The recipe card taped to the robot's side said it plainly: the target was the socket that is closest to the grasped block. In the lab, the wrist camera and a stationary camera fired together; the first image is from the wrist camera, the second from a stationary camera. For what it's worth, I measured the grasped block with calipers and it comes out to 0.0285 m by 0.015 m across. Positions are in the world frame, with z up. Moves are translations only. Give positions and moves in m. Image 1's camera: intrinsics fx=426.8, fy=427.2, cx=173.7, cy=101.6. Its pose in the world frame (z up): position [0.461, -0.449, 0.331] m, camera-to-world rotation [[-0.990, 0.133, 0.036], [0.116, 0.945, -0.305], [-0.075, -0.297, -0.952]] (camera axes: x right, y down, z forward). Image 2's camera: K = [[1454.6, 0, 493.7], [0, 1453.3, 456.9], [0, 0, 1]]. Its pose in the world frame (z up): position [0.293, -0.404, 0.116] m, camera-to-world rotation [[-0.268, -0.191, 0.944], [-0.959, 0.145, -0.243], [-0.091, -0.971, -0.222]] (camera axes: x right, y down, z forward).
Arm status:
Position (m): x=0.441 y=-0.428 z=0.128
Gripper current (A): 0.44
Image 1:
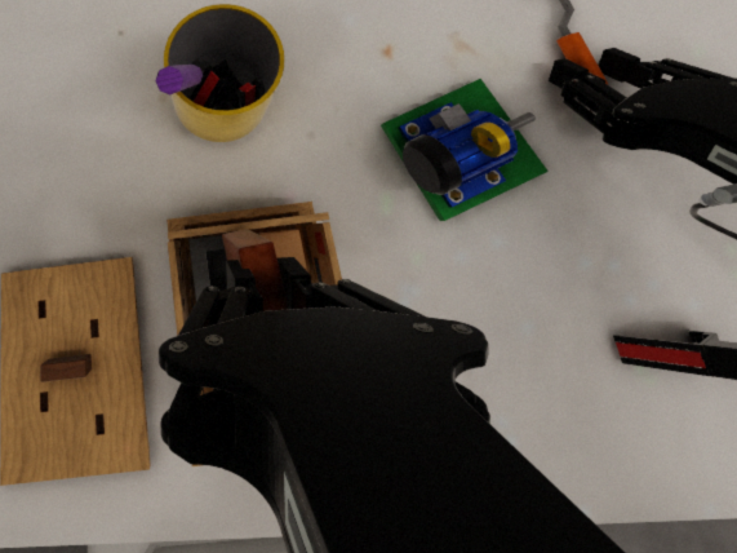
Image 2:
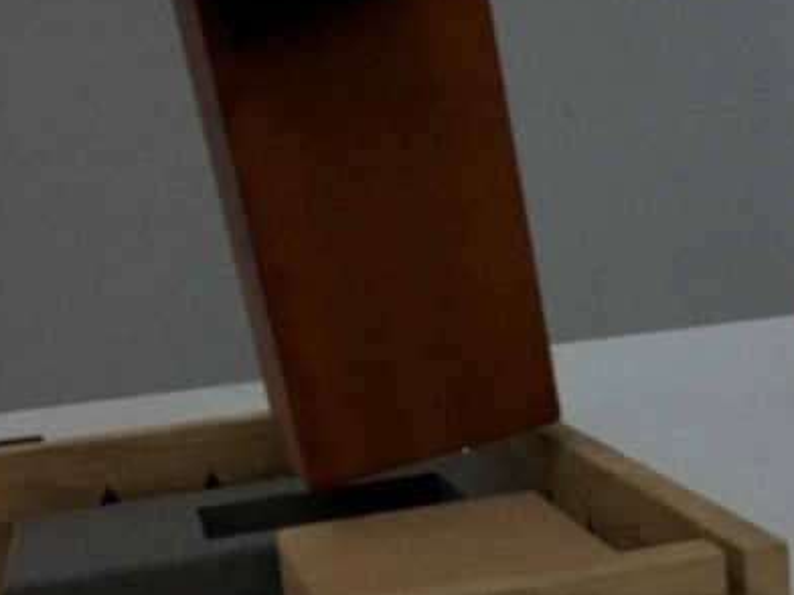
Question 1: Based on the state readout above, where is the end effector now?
x=0.441 y=-0.428 z=0.128
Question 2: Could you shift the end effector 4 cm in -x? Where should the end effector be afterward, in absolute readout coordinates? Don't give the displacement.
x=0.401 y=-0.428 z=0.128
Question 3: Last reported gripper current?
0.44 A
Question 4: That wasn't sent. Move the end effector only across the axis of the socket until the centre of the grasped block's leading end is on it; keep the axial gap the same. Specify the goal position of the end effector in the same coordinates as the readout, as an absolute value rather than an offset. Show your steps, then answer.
Now at x=0.441 y=-0.428 z=0.128
Move by x=0.011 y=0.009 z=0.000
x: 0.441 + 0.011 = 0.452
y: -0.428 + 0.009 = -0.419
z: 0.128 + 0.000 = 0.128
So: x=0.452 y=-0.419 z=0.128
